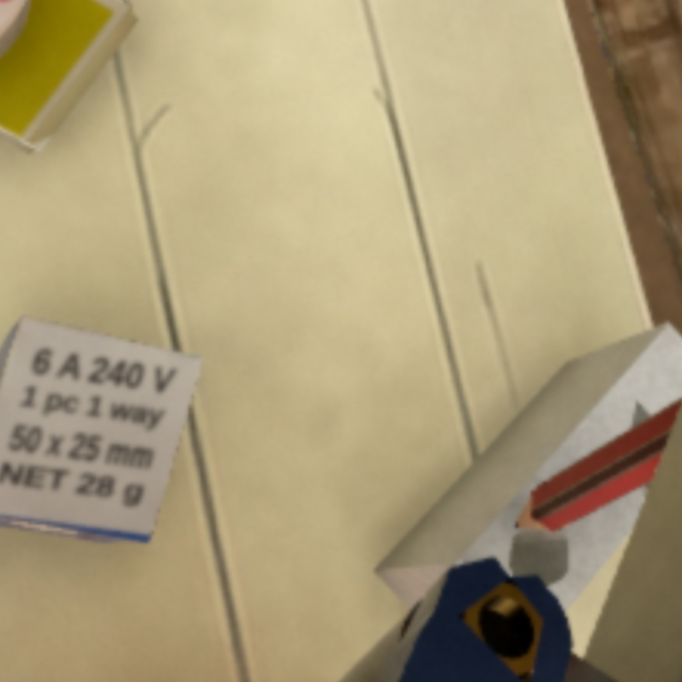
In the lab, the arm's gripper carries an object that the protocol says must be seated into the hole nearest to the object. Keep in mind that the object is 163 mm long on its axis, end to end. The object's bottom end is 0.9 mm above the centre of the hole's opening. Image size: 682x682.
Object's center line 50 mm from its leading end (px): x=652, y=448
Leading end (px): x=515, y=526
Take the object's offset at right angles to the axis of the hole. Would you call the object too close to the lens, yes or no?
Yes
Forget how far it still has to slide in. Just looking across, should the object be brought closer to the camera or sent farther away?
farther away
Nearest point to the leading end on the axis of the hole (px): x=541, y=554
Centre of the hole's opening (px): x=539, y=555
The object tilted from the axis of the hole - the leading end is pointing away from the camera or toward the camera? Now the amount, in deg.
Toward, 2°
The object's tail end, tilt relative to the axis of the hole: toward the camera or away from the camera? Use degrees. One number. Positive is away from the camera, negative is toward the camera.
2
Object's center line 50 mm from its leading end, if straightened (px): x=646, y=508
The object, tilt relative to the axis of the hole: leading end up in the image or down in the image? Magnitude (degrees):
Down, 9°
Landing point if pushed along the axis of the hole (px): x=513, y=526
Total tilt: 9°
